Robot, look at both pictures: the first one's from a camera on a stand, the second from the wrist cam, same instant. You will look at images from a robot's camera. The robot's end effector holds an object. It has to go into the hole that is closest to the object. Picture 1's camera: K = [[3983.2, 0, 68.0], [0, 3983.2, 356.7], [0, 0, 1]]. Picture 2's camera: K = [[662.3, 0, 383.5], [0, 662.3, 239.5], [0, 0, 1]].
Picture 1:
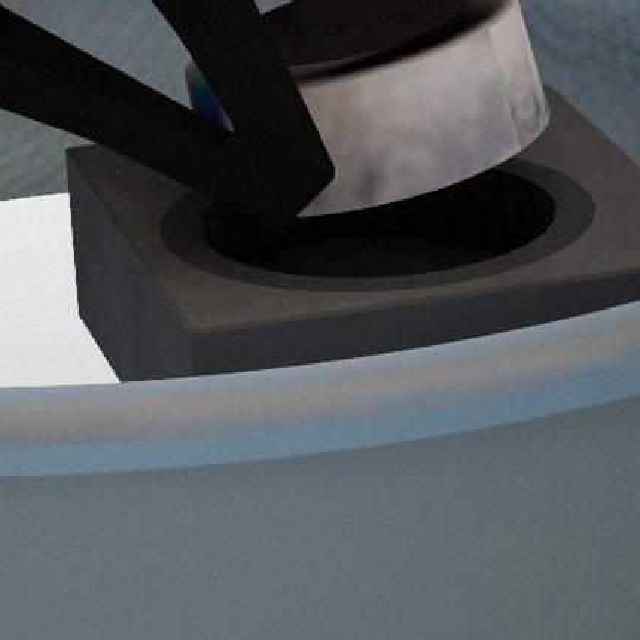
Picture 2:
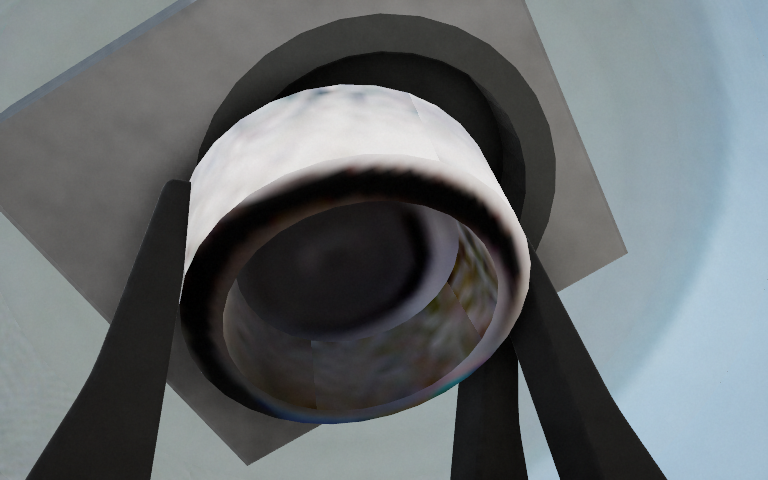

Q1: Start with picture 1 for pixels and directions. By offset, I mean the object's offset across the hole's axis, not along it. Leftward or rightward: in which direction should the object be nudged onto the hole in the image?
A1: Leftward

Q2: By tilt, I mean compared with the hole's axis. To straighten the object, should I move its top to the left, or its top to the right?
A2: Top to the right

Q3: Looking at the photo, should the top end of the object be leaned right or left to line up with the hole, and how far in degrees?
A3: Right, 10°

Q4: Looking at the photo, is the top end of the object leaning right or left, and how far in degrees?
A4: Left, 10°

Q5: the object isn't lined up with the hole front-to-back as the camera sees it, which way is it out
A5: back, away from the camera
